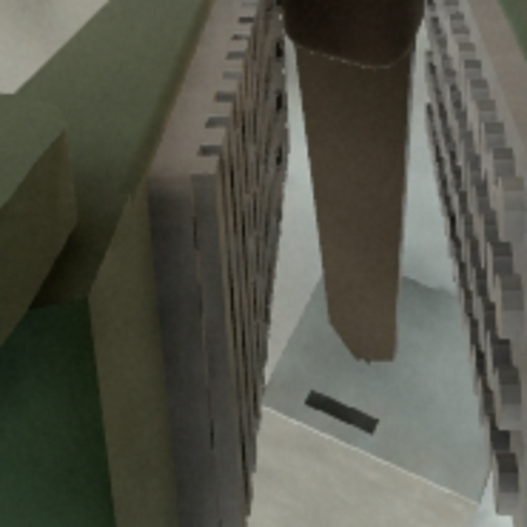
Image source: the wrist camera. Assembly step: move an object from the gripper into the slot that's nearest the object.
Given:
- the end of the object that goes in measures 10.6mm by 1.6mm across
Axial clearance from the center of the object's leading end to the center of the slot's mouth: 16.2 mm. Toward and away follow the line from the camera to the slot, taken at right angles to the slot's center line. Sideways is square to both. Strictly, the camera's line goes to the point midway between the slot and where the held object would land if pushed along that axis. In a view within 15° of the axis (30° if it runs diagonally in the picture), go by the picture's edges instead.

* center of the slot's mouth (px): [341, 411]
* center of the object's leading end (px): [363, 357]
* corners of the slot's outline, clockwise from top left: [310, 388], [379, 419], [373, 435], [303, 403]
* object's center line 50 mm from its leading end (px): [356, 176]
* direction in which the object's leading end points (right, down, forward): [0.03, 0.51, 0.86]
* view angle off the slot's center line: 35°
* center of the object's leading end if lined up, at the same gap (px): [367, 355]
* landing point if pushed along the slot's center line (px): [338, 414]
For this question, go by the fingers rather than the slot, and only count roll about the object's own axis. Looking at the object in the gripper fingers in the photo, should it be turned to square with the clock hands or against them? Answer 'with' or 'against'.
against
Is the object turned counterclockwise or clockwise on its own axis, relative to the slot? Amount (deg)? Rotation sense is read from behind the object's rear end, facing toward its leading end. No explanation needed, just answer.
counterclockwise, 1°
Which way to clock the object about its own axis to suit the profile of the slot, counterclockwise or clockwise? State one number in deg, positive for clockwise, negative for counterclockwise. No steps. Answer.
+1
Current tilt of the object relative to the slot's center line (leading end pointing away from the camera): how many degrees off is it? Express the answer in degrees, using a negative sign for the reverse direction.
+15
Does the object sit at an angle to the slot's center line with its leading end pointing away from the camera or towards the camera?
away
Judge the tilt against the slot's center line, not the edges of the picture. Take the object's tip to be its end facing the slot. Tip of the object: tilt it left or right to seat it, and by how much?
Left by 11°
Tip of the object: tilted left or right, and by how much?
Right by 11°
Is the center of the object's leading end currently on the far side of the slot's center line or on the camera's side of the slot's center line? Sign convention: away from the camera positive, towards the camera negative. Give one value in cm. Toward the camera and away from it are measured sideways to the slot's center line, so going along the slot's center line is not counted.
-0.07
